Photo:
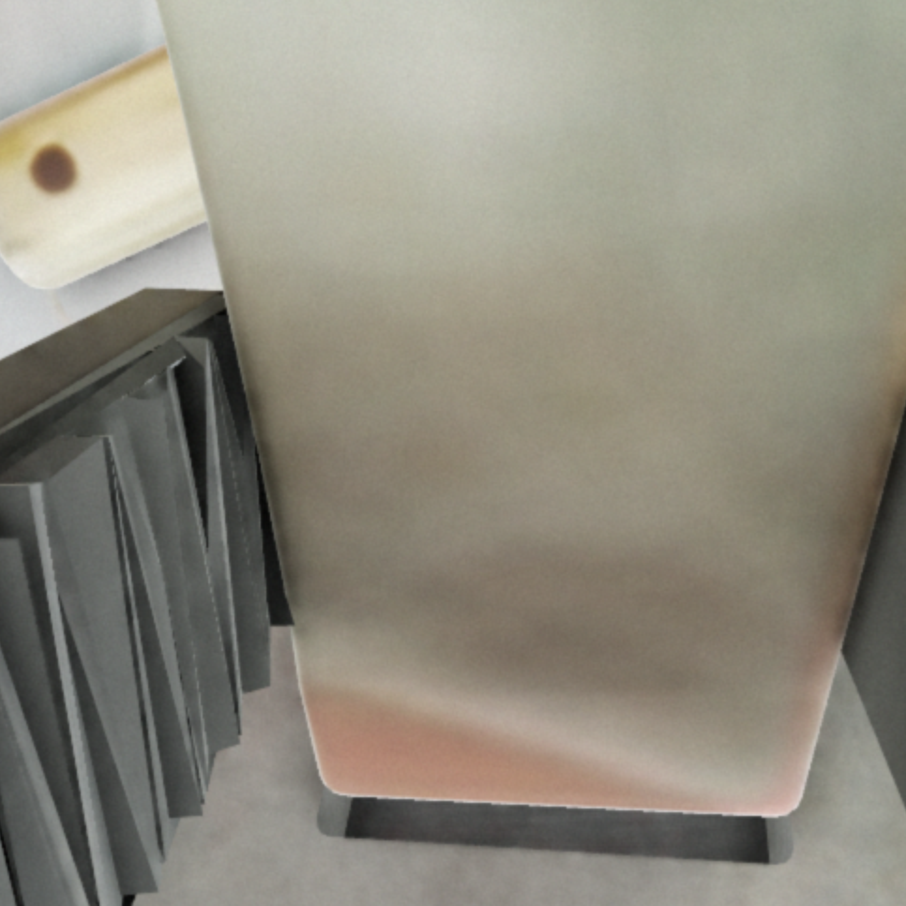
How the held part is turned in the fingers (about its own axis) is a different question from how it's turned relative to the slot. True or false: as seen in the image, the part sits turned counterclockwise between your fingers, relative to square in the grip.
False
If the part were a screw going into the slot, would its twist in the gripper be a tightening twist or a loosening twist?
It would be a tightening twist of 2 degrees.
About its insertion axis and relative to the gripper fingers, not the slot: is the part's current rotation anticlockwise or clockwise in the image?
clockwise
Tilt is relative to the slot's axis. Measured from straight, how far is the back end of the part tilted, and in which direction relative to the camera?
4°, away from the camera
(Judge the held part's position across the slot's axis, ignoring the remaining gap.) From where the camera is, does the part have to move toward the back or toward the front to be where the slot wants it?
front
